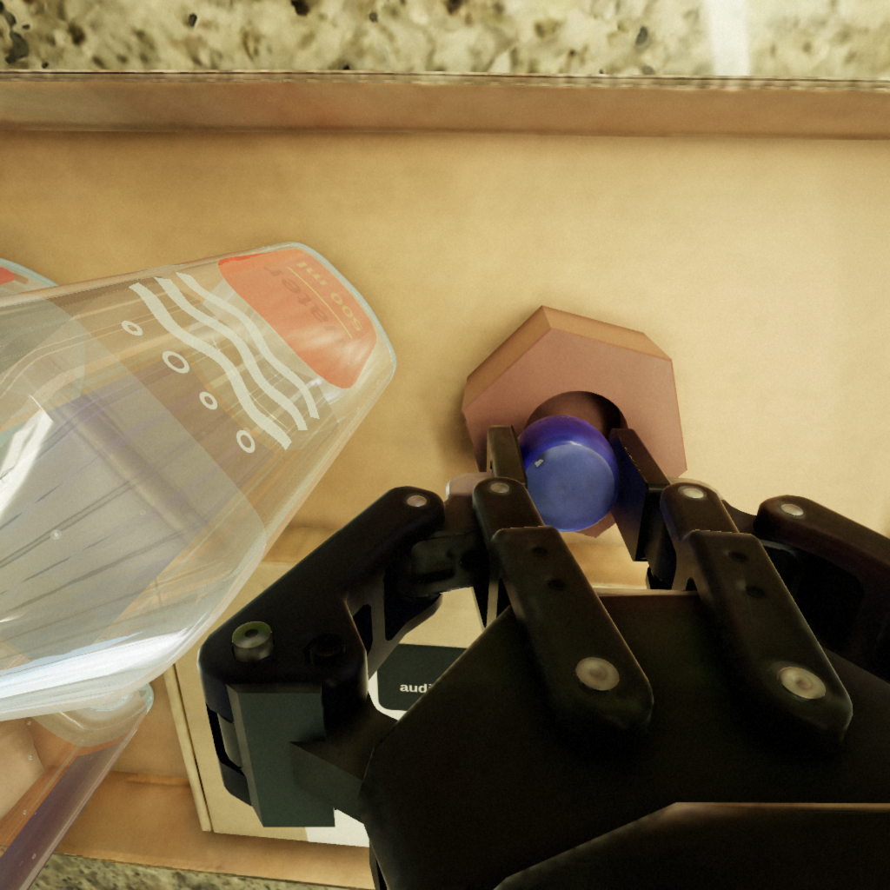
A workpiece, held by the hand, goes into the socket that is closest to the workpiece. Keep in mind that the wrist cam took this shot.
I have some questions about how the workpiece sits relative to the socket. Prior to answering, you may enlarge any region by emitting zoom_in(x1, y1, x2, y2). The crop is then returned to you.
zoom_in(430, 340, 660, 570)
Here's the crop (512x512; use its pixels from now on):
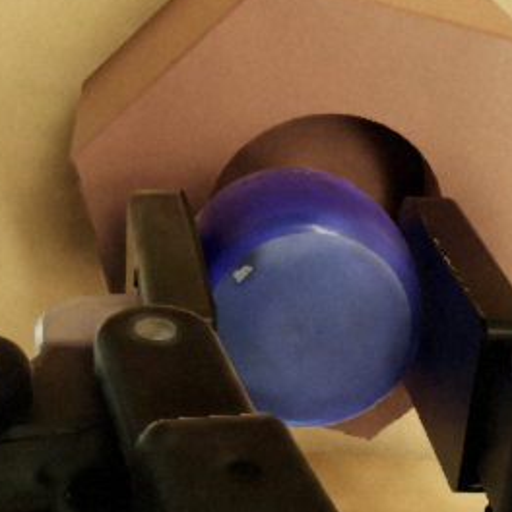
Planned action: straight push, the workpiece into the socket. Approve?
Not yet. Swing the workpiece's tail end 2 deg left and 5 deg to the far side, pivoting on its leading end. Shift the workpiece 6 mm right and 4 mm to the near side. Then slide it straight in.
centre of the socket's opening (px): [323, 224]
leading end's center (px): [287, 268]
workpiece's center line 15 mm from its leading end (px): [300, 308]
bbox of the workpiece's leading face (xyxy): [178, 164, 397, 366]
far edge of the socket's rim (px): [349, 325]
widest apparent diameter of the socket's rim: 240 px
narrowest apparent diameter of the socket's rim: 212 px
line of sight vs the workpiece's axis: 21 deg
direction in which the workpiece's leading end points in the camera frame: [0.08, -0.31, 0.95]
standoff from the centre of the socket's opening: 2 mm
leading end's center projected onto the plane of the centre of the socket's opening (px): [286, 262]
